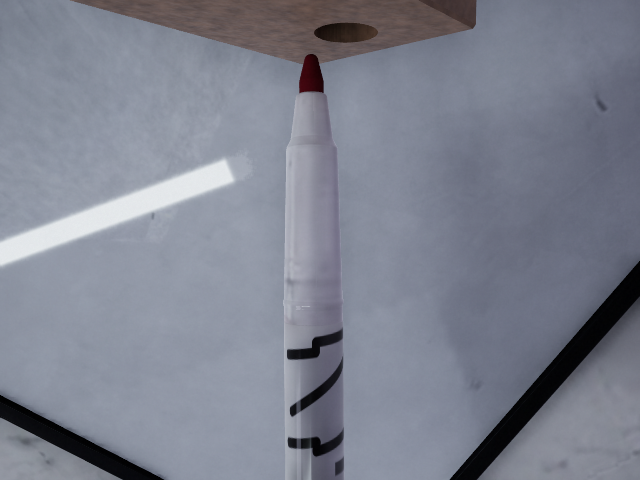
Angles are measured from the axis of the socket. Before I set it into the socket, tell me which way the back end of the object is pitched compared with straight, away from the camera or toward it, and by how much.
Toward the camera by 4°

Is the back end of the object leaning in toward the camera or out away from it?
toward

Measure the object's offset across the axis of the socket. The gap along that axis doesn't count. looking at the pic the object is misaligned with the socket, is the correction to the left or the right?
to the right

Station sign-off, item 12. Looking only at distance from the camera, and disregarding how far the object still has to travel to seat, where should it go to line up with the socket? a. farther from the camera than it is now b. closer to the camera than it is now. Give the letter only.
b

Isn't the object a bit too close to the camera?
No

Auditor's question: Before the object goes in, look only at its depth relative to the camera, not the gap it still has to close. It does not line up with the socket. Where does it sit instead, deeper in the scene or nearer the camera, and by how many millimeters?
Deeper in the scene, 1.6 mm
